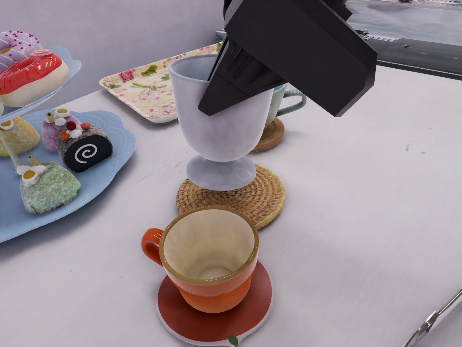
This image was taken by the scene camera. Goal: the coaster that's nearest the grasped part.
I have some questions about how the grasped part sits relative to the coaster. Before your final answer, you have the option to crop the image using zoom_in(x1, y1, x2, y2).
zoom_in(120, 120, 330, 330)
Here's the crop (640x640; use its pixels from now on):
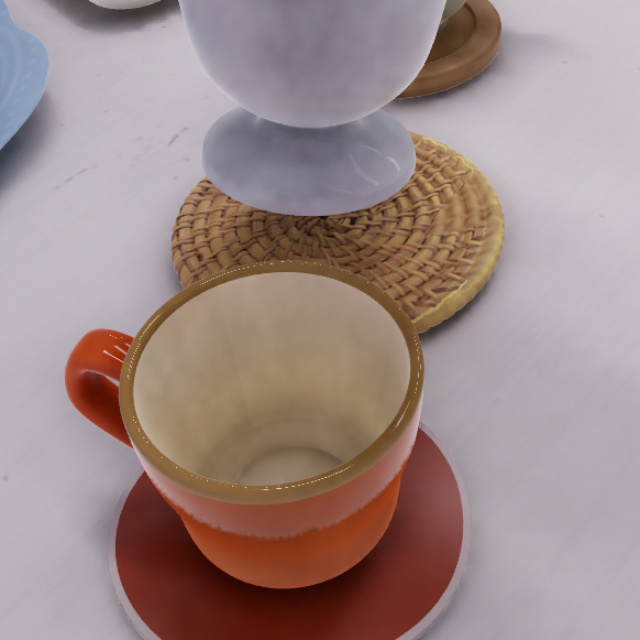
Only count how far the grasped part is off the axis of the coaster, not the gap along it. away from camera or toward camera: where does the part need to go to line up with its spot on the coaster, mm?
away from camera, 6.3 mm
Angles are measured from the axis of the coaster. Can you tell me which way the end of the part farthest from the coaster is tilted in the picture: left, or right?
Right
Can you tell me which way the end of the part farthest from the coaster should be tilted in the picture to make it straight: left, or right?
Left
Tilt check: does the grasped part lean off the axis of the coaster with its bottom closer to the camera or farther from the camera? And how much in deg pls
closer, 4 deg
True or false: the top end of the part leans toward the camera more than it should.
False
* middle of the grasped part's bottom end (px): (308, 153)
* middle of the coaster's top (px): (336, 216)
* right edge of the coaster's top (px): (501, 199)
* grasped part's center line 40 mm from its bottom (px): (311, 33)
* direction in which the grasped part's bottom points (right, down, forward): [-0.03, 0.84, 0.54]
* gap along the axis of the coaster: 31.4 mm
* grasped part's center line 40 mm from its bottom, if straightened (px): (296, 39)
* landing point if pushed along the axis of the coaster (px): (317, 231)
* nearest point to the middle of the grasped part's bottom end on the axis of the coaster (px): (329, 139)
